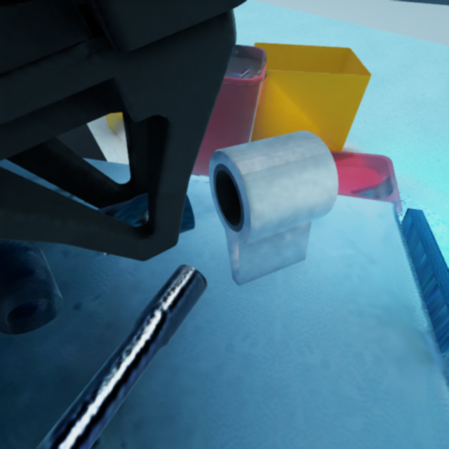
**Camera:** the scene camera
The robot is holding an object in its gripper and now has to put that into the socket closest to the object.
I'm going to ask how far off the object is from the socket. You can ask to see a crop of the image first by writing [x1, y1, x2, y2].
[90, 110, 300, 320]
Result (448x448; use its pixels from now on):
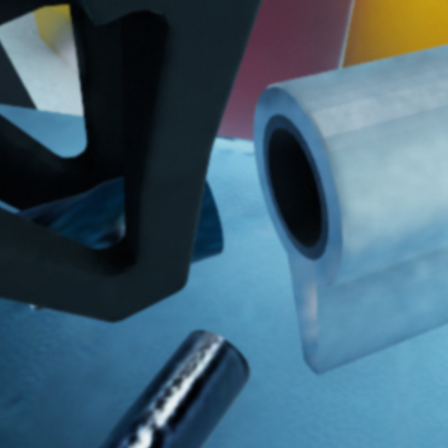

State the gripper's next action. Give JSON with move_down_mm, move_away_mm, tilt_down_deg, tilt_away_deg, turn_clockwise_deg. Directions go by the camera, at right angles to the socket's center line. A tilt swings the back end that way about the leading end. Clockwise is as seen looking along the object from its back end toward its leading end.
{"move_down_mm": 1.4, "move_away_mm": 1.8, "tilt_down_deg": -2, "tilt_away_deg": -1, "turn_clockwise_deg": 0}

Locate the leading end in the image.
(205,205)

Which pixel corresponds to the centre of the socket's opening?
(293,188)

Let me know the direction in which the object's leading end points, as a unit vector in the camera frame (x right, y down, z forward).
[0.90, -0.31, 0.30]

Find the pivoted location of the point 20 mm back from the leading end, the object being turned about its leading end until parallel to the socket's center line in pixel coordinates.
(93,237)

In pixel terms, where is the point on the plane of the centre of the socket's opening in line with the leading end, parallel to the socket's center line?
(294,180)

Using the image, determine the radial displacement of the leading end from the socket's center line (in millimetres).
2 mm
